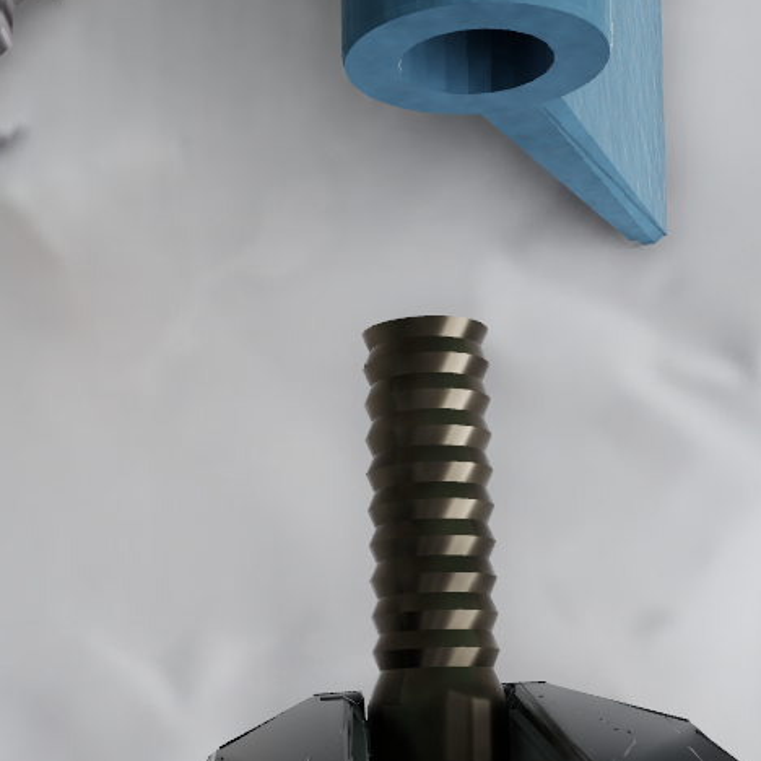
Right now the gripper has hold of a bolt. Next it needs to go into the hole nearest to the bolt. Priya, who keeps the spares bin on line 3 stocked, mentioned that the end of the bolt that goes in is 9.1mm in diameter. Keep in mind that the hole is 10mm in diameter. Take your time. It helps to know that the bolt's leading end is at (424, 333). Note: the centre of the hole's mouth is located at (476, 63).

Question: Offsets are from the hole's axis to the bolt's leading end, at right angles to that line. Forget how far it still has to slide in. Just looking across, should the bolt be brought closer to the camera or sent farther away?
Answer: closer
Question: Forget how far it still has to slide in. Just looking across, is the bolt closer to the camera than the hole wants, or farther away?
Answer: farther away
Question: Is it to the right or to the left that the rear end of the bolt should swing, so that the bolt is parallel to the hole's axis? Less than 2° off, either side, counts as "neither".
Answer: neither
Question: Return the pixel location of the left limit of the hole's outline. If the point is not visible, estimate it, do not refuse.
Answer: (398, 67)
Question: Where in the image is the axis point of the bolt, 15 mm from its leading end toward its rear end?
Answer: (432, 558)
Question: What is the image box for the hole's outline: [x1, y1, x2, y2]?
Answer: [399, 28, 554, 94]
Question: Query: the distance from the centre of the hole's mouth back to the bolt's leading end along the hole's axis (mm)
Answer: 17
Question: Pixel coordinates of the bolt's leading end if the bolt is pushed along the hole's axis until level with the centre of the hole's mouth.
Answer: (420, 82)
